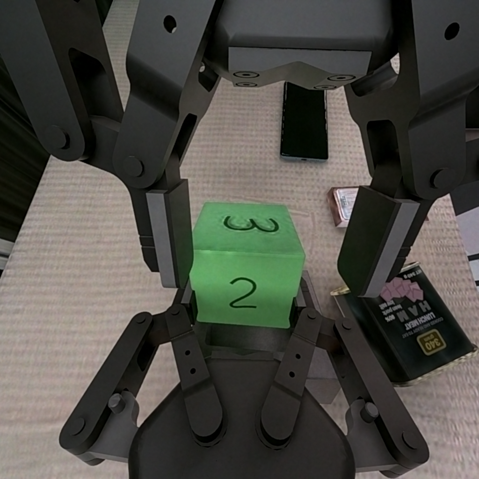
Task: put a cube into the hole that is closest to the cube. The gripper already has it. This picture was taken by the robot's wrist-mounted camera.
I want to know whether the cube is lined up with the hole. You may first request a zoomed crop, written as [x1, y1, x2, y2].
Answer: [110, 220, 310, 420]
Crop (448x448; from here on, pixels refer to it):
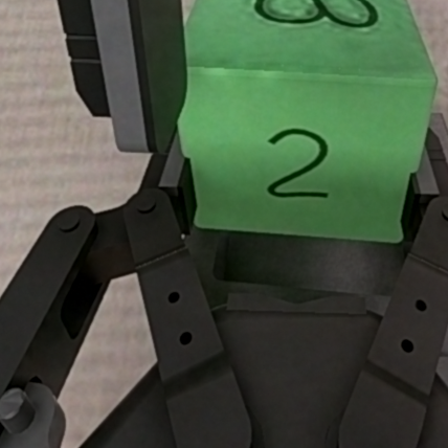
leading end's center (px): (297, 157)
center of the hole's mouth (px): (317, 197)
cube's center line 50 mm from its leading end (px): (300, 54)
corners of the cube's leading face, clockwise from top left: (223, 96), (374, 99), (403, 244), (190, 238)
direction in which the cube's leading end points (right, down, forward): [-0.01, 0.84, 0.54]
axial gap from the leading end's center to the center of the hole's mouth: 15.7 mm
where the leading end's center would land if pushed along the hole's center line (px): (297, 183)
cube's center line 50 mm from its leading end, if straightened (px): (299, 55)

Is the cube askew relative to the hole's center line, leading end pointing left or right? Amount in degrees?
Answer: left, 0.2 degrees

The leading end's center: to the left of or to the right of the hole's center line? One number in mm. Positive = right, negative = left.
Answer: -8.5

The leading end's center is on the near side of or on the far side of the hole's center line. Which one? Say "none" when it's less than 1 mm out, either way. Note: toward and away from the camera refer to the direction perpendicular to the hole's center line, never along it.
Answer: far side

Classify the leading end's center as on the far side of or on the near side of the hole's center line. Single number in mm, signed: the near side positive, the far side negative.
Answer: -6.5
